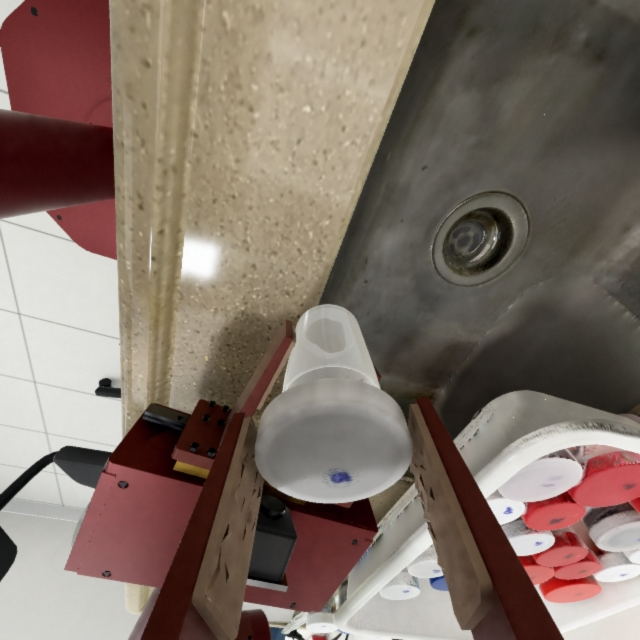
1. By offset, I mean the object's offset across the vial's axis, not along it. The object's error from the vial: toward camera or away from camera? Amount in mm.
Toward camera, 11.5 mm.
